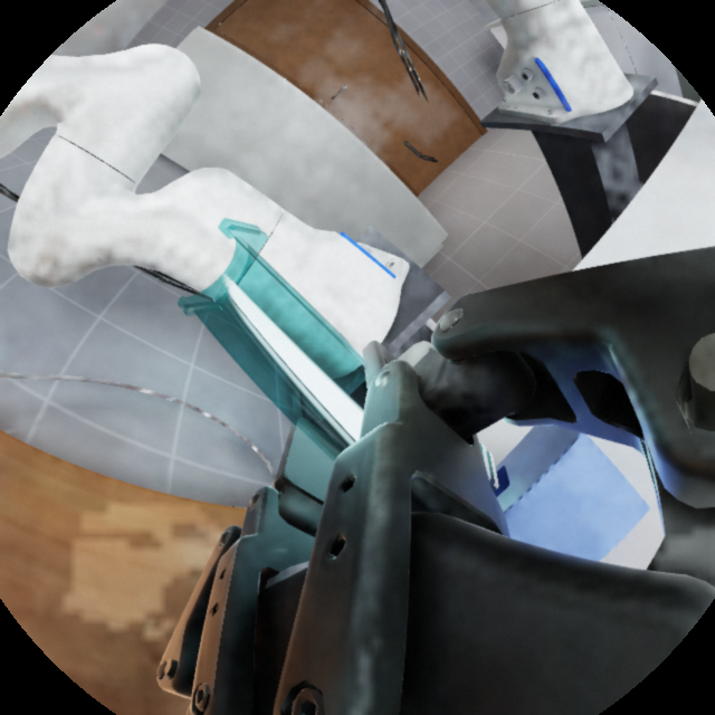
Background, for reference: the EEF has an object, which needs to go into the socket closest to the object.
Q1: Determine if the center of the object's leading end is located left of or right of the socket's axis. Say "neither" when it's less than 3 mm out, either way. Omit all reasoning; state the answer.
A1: neither

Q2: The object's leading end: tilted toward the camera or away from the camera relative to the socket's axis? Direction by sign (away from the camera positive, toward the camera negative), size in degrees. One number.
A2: 17.3

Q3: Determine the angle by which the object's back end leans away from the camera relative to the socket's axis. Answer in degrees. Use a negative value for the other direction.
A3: -17.3

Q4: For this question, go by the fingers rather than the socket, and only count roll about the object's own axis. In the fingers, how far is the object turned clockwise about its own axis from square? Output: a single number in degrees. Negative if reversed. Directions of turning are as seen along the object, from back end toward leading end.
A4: 8.6

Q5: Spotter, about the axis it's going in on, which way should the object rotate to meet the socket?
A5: Counterclockwise

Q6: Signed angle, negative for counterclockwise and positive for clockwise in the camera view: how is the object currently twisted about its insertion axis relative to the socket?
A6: 8.6°

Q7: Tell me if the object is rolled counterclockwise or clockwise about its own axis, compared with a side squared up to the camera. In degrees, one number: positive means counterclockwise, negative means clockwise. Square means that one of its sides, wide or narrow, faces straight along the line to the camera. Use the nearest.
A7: -28.3

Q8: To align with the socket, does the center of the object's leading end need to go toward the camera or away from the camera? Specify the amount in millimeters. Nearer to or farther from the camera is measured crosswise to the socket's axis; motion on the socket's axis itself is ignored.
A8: Away, 2 mm

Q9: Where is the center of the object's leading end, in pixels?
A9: (452, 498)

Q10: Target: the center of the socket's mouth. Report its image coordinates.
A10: (464, 512)

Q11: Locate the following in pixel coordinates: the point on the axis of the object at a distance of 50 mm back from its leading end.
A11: (362, 414)

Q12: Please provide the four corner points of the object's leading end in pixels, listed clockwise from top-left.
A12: (416, 504), (492, 452), (499, 487), (408, 541)

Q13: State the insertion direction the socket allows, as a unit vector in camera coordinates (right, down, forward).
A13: [0.68, 0.65, -0.35]

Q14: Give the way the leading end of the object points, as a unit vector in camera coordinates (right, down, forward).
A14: [0.71, 0.70, -0.05]

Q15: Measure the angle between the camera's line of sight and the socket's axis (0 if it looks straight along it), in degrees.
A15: 74.6°

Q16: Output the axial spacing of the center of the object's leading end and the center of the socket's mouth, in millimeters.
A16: 9 mm

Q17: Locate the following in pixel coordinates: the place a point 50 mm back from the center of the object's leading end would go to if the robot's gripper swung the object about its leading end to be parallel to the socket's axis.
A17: (365, 414)

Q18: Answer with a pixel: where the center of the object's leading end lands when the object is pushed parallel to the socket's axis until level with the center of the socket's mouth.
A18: (466, 512)

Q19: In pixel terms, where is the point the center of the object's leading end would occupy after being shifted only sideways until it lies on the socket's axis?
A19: (450, 498)
